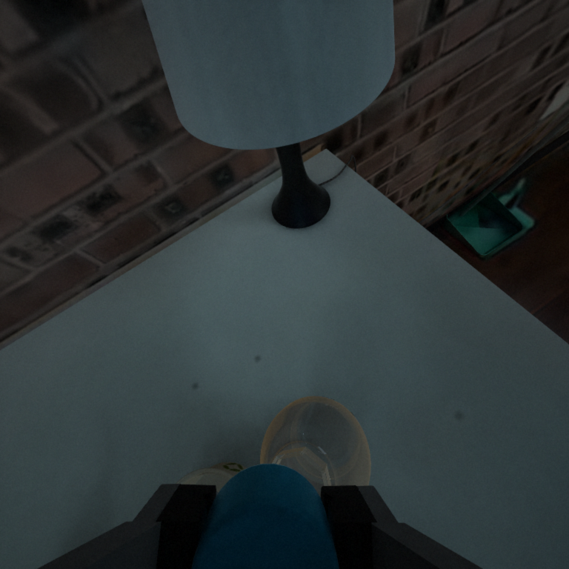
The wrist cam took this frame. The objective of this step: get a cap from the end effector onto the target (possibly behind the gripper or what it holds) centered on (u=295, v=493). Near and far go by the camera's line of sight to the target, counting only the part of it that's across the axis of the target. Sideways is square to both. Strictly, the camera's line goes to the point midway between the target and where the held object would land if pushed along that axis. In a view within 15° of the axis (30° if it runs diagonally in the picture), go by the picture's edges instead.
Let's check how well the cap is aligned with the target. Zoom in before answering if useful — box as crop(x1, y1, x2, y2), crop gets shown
crop(170, 349, 390, 569)
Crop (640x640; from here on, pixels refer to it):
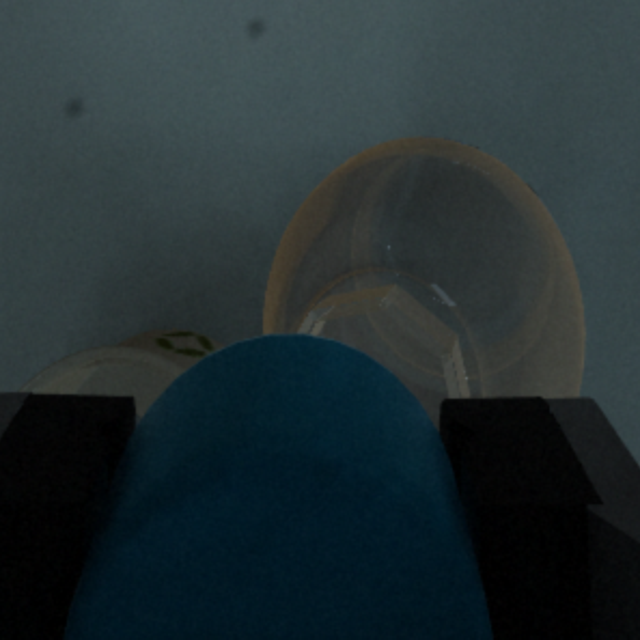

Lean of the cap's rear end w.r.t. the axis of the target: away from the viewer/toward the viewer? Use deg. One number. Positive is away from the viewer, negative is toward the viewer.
7.8

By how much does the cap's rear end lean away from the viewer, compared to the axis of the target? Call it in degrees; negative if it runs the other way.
7.8

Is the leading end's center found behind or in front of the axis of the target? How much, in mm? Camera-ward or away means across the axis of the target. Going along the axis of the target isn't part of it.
2 mm behind

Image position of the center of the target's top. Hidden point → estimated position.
[364, 419]

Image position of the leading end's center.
[284, 512]

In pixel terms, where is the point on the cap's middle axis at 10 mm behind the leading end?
[280, 621]

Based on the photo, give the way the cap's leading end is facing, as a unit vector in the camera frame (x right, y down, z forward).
[-0.04, 0.12, 0.99]

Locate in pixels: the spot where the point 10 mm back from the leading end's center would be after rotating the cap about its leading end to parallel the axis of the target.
[250, 567]

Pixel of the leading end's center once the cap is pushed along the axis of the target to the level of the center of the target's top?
[341, 419]
